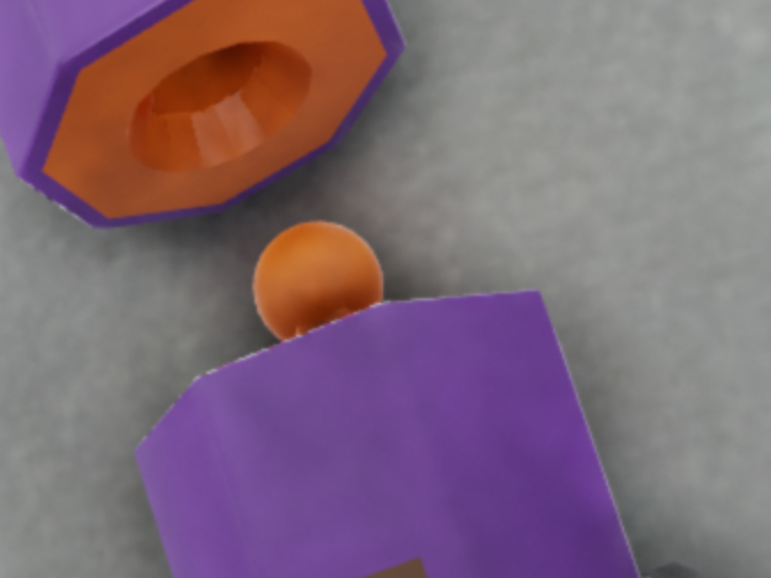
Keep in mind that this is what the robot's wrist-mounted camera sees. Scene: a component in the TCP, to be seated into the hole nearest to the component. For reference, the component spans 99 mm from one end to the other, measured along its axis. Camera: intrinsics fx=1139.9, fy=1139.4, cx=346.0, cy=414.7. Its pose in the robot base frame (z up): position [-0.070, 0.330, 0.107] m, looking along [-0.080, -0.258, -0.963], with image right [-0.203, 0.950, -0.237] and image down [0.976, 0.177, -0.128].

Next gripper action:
Swing the component's rear end 8° to the right, pivoting on its leading end. Shift the component 1.5 mm to the left and 1.7 mm nearer to the camera. Then push it straight in.
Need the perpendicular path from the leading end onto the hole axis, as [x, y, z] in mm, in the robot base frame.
[0.7, -1.0, 1.9]
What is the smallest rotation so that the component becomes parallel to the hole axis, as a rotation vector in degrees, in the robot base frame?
[-2, 2, 7]
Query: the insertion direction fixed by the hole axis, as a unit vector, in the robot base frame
[-0.78, -0.62, -0.02]
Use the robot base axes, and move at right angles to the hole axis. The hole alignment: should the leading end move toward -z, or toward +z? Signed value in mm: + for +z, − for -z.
1.9
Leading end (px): (299, 230)
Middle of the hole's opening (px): (220, 109)
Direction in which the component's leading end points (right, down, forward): [-0.30, -0.92, 0.26]
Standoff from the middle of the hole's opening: 12.8 mm
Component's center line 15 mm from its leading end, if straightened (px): (375, 381)
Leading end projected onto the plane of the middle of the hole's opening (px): (239, 110)
